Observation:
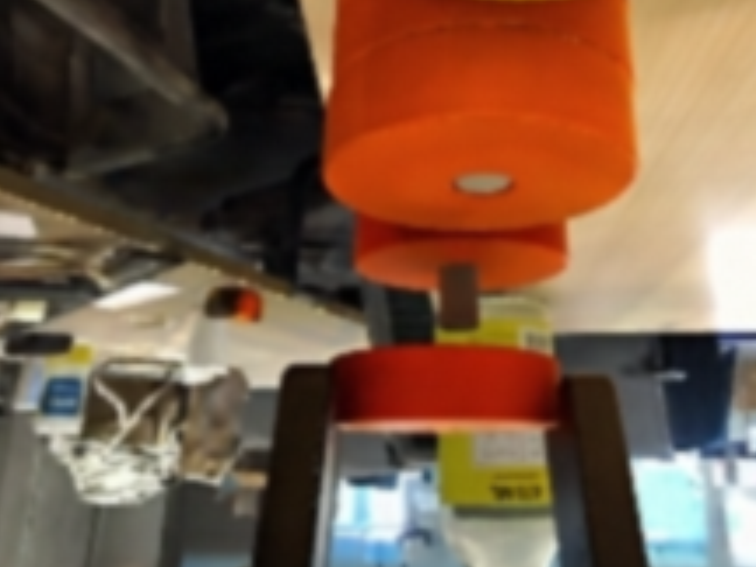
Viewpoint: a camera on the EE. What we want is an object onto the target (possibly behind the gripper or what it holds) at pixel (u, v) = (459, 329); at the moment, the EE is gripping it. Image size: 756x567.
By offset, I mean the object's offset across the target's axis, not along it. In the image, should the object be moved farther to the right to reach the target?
Yes
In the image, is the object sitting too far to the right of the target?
No
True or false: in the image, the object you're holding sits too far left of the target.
True
